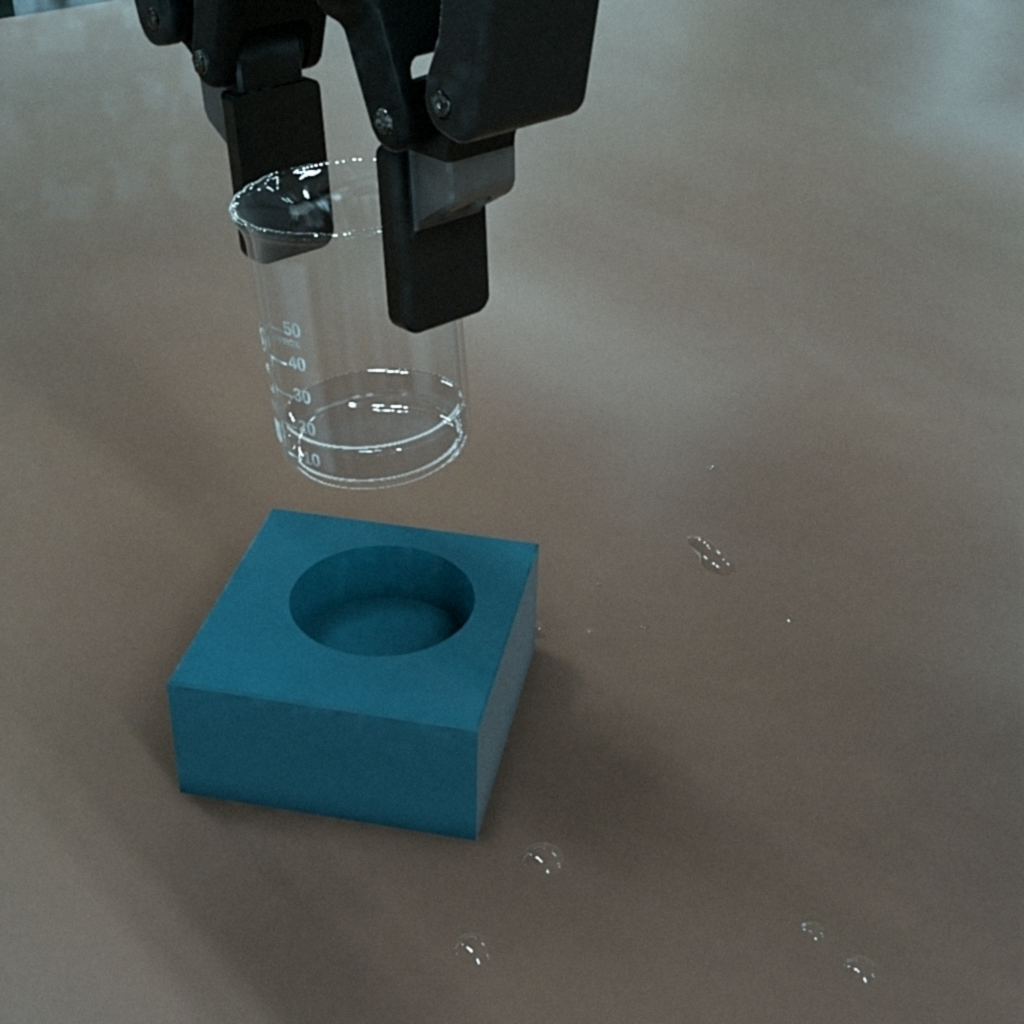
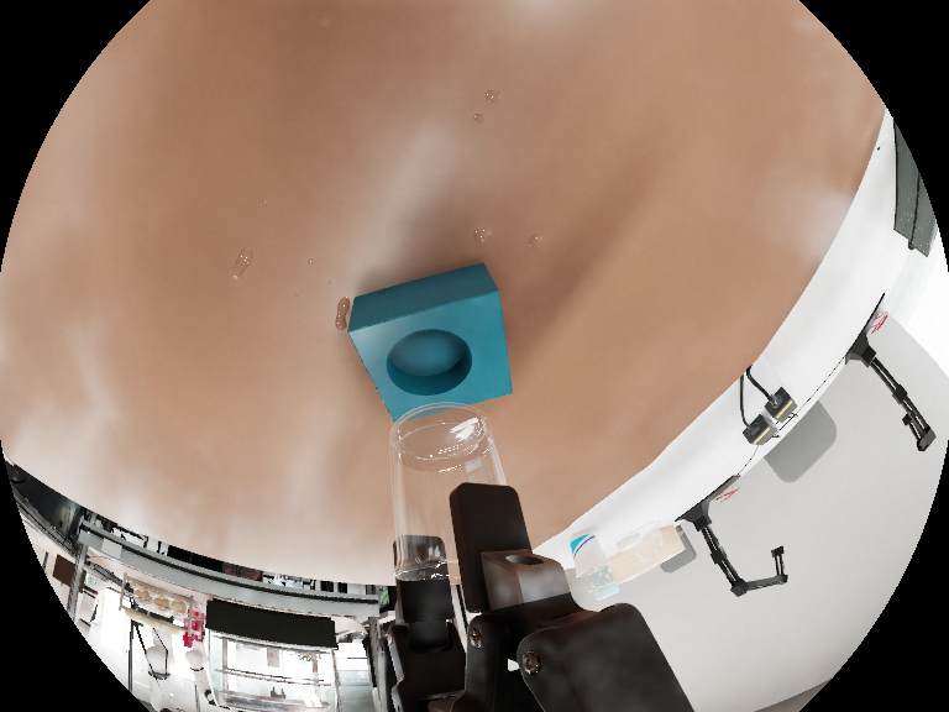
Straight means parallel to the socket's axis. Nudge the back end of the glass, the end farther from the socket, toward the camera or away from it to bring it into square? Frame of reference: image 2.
Toward the camera
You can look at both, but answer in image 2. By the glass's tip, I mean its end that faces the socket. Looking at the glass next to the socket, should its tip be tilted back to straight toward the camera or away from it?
Its tip should be tilted back away from the camera.
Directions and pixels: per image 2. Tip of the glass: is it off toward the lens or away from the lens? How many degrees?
Toward the lens, 6.1°
